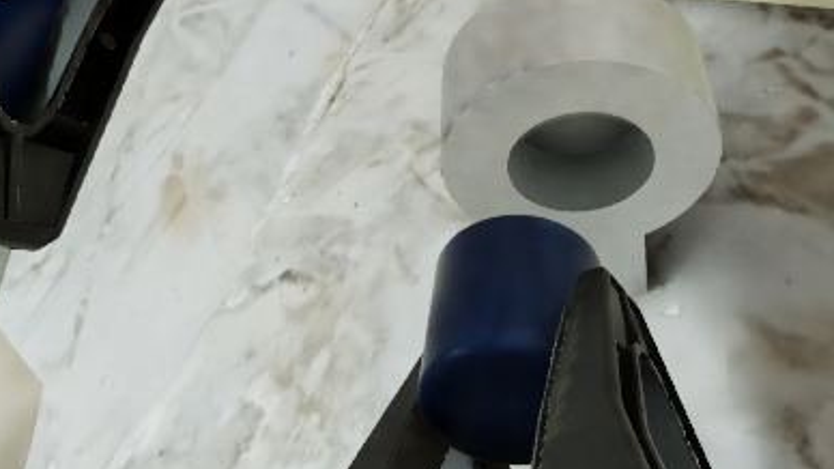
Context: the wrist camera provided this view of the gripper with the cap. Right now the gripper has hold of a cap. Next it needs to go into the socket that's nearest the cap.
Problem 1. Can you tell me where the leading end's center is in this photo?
(519, 277)
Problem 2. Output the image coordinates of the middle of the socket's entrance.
(581, 164)
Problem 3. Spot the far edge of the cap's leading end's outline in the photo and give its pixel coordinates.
(524, 336)
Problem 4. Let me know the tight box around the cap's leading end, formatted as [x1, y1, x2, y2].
[435, 213, 603, 336]
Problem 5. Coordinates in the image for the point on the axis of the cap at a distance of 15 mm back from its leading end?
(515, 351)
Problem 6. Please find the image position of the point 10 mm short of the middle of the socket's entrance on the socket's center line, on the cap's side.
(585, 206)
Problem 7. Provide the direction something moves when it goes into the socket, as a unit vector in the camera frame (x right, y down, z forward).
[-0.04, -0.72, 0.70]
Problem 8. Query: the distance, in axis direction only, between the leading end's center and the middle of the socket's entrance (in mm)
30.9
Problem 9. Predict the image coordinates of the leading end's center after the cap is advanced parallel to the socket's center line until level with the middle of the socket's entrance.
(512, 135)
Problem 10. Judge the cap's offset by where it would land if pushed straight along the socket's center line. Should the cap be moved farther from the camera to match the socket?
Yes
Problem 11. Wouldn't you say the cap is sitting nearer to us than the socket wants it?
Yes
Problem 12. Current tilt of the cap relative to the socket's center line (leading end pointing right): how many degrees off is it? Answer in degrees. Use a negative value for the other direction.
3.3
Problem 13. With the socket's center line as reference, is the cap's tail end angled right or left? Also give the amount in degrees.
3.3° left
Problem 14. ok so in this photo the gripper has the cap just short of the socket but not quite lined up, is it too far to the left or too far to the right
too far to the left
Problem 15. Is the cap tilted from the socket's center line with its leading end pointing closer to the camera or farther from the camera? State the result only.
Farther
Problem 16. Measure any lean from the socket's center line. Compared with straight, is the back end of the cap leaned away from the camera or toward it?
Toward the camera
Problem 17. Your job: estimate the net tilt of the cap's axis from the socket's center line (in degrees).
11.6
